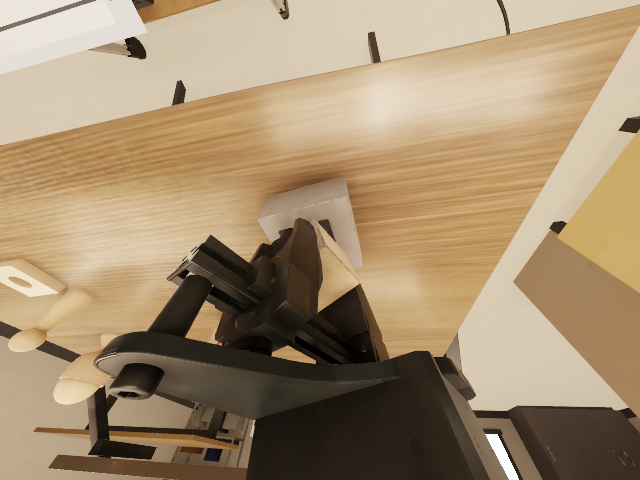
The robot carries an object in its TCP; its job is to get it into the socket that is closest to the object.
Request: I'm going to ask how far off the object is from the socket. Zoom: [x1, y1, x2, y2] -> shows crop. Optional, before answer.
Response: [240, 200, 380, 340]
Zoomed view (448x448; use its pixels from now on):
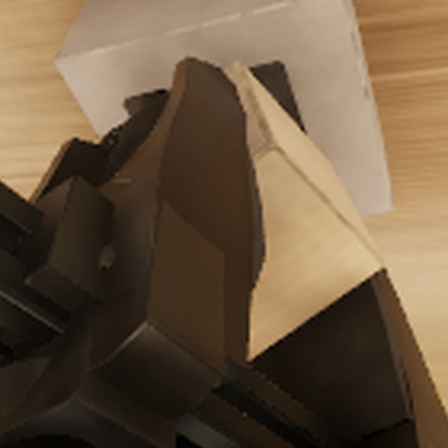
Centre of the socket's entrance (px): (225, 146)
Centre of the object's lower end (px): (225, 163)
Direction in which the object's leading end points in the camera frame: [-0.19, -0.48, 0.86]
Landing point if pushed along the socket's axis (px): (227, 147)
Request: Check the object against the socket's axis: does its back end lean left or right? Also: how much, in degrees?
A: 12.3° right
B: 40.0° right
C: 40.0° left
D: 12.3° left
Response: A
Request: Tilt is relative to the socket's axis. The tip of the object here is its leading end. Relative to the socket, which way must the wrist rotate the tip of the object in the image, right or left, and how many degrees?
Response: Right, 12.3 degrees
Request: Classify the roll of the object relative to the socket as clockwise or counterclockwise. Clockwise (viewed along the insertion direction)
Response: Counterclockwise
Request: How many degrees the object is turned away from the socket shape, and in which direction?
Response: 19.6° counterclockwise
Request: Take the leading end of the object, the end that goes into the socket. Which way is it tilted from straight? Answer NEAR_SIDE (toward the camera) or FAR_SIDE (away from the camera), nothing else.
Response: FAR_SIDE
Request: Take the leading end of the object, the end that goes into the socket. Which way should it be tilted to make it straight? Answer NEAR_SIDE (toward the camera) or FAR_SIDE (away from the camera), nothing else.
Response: NEAR_SIDE
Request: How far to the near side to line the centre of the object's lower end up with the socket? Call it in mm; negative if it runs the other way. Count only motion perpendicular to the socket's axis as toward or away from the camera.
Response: 0
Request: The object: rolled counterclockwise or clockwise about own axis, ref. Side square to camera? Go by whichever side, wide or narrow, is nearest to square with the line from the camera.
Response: Counterclockwise
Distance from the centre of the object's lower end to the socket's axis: 0 mm
